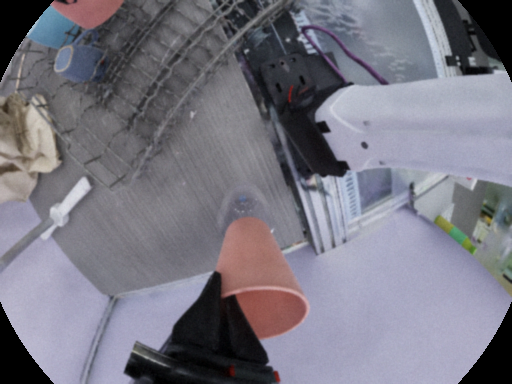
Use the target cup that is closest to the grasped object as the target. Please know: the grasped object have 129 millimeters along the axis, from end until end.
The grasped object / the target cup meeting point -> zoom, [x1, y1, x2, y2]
[120, 160, 320, 360]
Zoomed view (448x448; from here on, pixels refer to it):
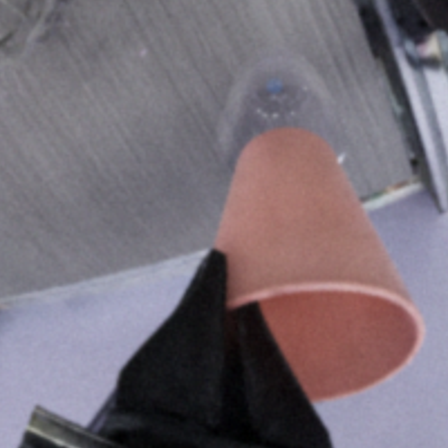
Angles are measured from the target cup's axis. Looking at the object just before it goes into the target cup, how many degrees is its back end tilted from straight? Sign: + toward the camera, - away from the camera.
+3°
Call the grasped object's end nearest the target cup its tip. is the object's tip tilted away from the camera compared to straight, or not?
yes
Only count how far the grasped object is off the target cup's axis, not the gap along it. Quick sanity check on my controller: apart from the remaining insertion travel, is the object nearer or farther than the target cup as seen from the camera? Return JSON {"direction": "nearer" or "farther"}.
{"direction": "farther"}
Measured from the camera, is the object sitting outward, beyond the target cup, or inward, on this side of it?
Outward
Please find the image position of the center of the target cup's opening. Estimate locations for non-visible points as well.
(282, 144)
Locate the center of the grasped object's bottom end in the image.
(287, 169)
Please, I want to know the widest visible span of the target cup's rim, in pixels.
121 px
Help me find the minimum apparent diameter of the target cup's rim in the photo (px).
99 px
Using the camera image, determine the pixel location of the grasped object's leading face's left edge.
(237, 174)
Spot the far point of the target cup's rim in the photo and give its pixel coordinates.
(287, 190)
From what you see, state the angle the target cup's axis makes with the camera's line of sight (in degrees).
34°
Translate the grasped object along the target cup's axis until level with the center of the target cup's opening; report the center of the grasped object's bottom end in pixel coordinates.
(285, 150)
